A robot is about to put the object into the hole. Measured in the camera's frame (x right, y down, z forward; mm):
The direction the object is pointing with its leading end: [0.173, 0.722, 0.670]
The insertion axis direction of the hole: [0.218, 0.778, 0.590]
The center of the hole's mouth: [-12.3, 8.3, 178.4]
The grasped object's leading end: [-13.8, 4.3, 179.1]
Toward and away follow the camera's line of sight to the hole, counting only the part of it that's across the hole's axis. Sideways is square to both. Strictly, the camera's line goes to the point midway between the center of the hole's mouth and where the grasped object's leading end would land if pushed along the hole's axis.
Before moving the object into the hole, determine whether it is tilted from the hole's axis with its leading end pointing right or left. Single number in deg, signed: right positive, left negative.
-1
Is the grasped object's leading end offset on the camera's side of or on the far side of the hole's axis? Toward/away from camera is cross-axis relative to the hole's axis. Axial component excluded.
Far side
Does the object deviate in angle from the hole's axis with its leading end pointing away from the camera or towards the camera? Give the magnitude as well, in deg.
Away, 6 degrees
